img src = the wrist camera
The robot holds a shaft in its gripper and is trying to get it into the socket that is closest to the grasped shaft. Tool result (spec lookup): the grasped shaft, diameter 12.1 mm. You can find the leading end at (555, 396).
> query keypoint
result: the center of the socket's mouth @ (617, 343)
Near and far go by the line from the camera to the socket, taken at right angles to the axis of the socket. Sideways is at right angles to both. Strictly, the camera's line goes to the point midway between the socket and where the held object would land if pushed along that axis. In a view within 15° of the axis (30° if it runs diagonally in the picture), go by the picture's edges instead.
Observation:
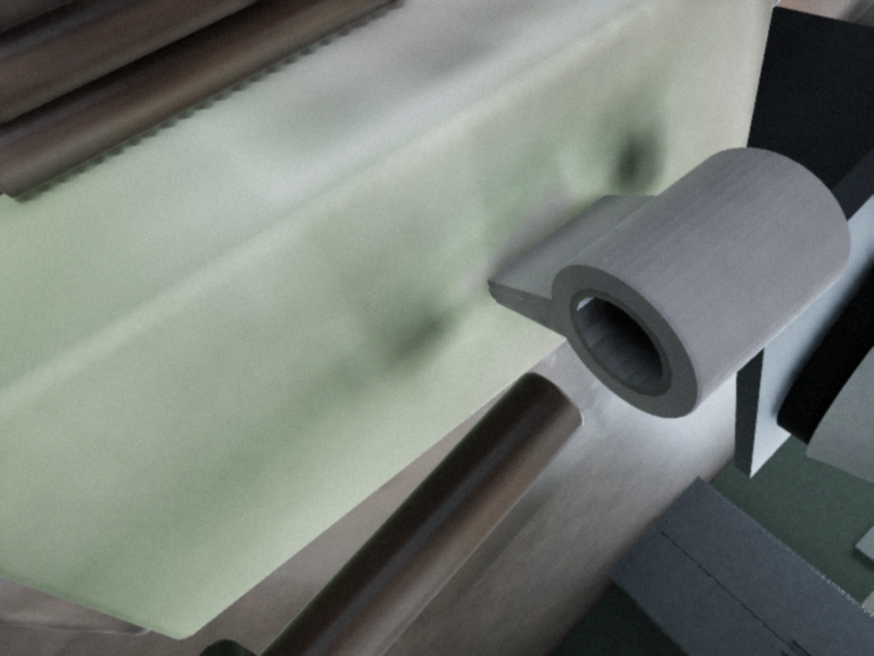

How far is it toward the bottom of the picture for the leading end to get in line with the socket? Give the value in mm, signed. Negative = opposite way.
-0.3
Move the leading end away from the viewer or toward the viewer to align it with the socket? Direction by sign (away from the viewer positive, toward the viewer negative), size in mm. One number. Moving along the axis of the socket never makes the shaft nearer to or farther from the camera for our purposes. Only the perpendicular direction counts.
0.2
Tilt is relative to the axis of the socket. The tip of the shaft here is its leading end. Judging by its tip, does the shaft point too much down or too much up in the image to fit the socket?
up
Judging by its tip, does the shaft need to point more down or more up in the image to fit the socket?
down
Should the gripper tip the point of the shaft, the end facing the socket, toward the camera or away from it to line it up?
Away from it
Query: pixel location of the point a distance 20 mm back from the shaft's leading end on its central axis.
(467, 493)
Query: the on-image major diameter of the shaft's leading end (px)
80
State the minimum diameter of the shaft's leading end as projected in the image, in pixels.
21
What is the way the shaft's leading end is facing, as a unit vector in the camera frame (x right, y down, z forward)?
[0.69, -0.69, 0.22]
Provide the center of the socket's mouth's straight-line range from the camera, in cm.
10.0 cm
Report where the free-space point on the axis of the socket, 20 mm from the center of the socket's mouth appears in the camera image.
(525, 418)
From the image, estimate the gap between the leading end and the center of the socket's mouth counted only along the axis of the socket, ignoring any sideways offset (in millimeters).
14.0
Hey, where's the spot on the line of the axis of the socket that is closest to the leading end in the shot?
(554, 395)
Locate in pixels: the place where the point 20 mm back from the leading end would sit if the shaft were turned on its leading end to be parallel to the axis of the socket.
(456, 478)
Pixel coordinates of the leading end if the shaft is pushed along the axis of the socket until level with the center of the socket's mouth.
(619, 344)
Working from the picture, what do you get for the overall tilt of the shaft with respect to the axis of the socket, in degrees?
9
